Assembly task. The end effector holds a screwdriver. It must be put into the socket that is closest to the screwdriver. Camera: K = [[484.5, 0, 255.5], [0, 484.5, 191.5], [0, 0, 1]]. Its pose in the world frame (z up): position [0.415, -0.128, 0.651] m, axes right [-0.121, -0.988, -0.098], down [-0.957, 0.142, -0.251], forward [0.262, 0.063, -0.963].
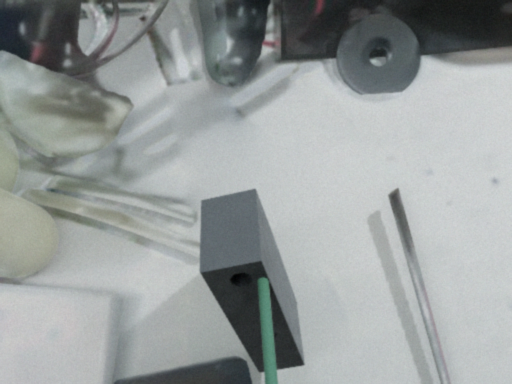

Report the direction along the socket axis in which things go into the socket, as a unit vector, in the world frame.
[0.88, 0.00, -0.48]

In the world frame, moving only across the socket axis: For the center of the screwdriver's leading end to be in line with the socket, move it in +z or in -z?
+z

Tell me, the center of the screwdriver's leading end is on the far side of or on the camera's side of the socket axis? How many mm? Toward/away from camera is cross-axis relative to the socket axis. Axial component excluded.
far side, 0.7 mm

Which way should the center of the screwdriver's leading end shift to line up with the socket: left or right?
left

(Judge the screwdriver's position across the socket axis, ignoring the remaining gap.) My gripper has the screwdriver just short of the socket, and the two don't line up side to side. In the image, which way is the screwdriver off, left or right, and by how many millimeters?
Right, 8.9 mm

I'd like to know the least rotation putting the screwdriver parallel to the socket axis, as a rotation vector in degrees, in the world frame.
[0, 1, 0]

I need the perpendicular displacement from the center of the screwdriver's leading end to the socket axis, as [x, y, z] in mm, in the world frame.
[0.8, 8.8, 1.5]

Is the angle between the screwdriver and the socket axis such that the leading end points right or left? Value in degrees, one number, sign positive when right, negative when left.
0
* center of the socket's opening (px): [241, 280]
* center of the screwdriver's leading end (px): [263, 280]
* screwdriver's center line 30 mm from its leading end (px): [268, 349]
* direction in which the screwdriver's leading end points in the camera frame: [-0.06, -0.73, 0.68]

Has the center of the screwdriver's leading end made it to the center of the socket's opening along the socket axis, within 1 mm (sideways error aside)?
yes
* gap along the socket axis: 0.6 mm
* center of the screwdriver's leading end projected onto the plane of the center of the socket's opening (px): [263, 279]
